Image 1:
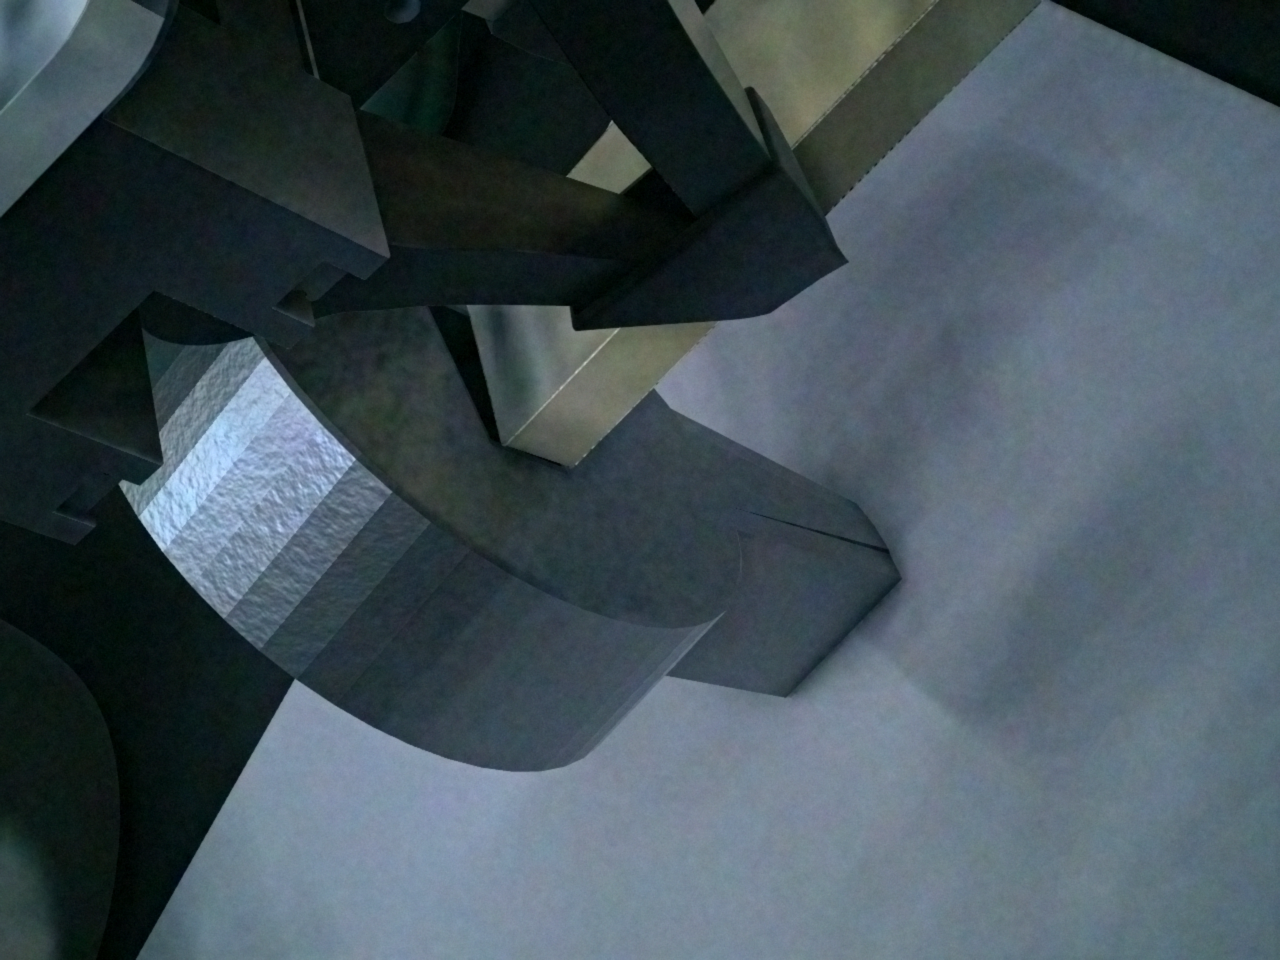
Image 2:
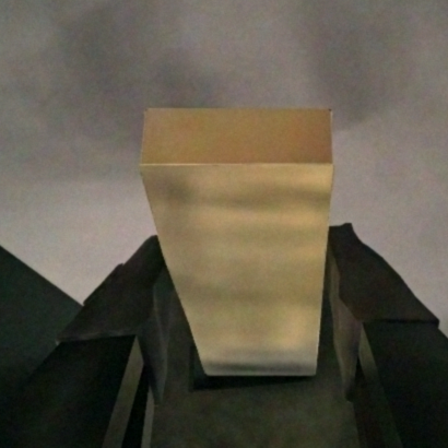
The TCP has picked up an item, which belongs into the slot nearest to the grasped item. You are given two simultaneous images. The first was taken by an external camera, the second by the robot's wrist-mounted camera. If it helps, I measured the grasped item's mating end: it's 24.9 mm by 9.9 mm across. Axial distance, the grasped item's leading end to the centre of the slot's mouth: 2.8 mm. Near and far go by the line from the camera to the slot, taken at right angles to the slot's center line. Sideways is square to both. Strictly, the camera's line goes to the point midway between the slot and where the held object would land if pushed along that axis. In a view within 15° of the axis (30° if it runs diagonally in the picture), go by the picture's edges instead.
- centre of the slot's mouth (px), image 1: (491, 380)
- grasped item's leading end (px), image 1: (515, 382)
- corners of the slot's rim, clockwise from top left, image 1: (423, 297), (492, 326), (562, 467), (491, 440)
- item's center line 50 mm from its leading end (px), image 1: (790, 87)
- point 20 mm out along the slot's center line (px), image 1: (595, 257)
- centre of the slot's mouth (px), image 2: (248, 362)
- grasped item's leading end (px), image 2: (260, 355)
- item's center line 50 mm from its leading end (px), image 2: (249, 240)
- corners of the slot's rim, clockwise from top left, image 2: (194, 346), (303, 334), (306, 379), (193, 390)
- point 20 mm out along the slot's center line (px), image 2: (228, 319)
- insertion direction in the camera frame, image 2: [0.22, 0.59, 0.77]
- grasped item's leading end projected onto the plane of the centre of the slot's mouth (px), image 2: (263, 360)
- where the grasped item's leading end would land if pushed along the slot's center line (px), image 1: (501, 399)
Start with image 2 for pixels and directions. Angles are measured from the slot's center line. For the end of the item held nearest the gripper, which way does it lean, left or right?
right
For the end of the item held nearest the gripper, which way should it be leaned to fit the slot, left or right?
left
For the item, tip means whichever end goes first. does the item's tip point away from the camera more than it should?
yes
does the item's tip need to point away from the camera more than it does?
no
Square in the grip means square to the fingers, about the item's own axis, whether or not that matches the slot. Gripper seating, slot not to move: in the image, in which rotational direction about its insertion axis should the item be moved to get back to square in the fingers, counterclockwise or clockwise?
Counterclockwise
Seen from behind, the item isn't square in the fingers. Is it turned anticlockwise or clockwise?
clockwise
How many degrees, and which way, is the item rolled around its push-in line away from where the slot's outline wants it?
2° clockwise.
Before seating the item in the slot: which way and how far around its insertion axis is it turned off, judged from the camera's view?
clockwise 2°
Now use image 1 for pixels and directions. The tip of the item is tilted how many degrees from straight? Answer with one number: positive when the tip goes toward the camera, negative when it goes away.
-10°
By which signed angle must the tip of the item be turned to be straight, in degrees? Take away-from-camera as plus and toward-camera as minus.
-10°
